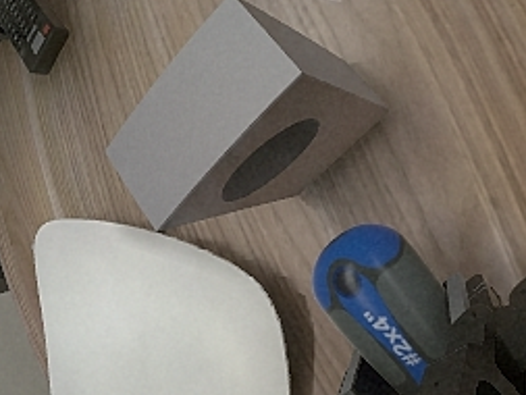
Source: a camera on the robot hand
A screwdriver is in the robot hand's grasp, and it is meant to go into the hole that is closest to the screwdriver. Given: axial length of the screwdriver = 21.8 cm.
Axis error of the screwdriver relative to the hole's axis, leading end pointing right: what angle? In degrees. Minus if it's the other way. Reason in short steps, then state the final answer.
Leading end at (335, 237)
50 mm back along its center line: (425, 349)
If it were straight, that would be at (427, 346)
The difference has a component of 3.5 px left
At about 2.87 px/mm, that's 3.5 / 2.87 = 1.2 mm
Its tail end leans asin(1.2 / 50) = 1° that way, so its leading end points right
So: 1
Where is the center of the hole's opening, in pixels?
(271, 161)
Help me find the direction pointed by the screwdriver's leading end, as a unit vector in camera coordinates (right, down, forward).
[-0.62, -0.77, 0.11]
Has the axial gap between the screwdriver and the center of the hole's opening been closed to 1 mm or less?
No
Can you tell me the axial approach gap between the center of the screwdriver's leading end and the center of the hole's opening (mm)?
34.6 mm
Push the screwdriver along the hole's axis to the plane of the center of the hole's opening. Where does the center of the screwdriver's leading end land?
(273, 162)
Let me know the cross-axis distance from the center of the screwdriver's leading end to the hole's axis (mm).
2.8 mm
